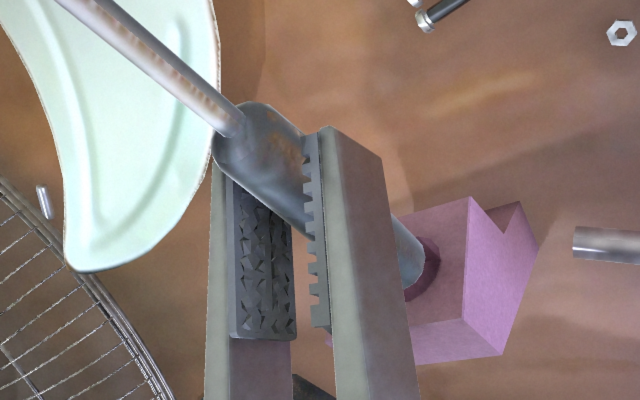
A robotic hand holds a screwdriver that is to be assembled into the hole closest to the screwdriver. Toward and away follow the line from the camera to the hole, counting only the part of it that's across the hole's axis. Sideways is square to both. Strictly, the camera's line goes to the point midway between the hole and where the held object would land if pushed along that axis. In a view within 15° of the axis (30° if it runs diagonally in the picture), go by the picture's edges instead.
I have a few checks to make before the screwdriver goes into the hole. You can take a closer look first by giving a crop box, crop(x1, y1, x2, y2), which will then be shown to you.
crop(330, 200, 470, 340)
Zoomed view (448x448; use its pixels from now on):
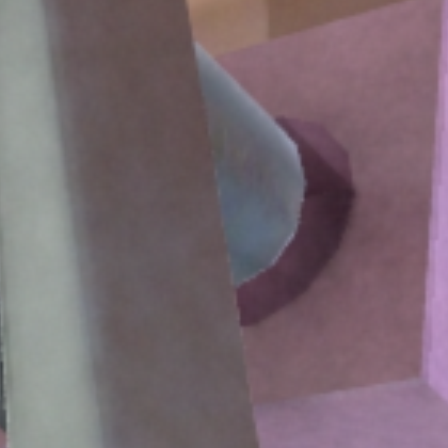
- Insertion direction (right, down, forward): [0.62, 0.56, 0.55]

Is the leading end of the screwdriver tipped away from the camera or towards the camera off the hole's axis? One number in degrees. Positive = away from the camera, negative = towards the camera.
15

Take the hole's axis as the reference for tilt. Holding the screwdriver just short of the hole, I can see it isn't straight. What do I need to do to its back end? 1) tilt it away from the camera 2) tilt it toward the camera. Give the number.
1

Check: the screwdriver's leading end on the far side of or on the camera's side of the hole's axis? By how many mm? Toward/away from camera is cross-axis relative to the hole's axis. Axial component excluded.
Camera's side, 1 mm
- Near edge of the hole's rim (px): (313, 283)

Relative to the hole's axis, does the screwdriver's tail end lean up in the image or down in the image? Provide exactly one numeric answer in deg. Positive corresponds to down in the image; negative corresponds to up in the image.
2
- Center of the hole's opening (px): (246, 221)
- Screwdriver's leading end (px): (226, 210)
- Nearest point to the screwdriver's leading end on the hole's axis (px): (227, 204)
